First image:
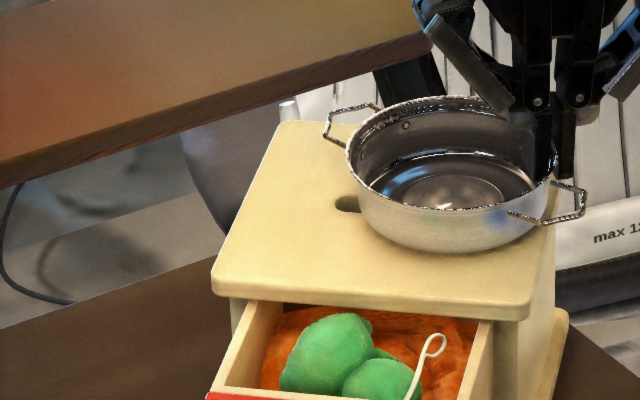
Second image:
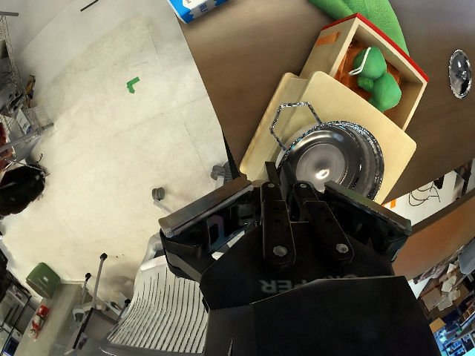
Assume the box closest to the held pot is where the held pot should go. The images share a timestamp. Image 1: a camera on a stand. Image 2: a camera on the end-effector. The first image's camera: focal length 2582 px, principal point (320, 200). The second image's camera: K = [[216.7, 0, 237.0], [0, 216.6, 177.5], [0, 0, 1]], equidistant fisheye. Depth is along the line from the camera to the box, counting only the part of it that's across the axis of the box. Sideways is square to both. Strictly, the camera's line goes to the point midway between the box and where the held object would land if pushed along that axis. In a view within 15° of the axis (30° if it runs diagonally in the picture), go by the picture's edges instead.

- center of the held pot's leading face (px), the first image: (452, 204)
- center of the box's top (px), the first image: (396, 205)
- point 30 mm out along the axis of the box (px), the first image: (395, 150)
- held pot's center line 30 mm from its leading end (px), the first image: (452, 150)
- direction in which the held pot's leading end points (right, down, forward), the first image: [0.04, 0.83, 0.55]
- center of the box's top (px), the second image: (341, 178)
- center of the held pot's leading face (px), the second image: (321, 169)
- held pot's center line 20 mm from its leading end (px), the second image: (329, 178)
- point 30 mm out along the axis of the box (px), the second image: (355, 193)
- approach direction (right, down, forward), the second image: [-0.01, -0.46, 0.89]
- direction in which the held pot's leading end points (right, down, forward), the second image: [-0.02, -0.42, 0.91]
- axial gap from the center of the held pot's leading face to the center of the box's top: 3 mm
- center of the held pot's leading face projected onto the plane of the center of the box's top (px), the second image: (320, 167)
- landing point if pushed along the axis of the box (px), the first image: (452, 209)
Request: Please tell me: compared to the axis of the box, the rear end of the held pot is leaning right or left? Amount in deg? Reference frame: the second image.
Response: right, 2°
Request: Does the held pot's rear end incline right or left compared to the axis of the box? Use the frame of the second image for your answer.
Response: right
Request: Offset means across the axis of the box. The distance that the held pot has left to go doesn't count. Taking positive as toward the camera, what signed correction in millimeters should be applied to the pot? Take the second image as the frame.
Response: -25 mm
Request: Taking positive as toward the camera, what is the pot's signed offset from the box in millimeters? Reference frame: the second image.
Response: +25 mm
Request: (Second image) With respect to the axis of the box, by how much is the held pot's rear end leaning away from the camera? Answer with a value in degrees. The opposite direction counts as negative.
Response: -1
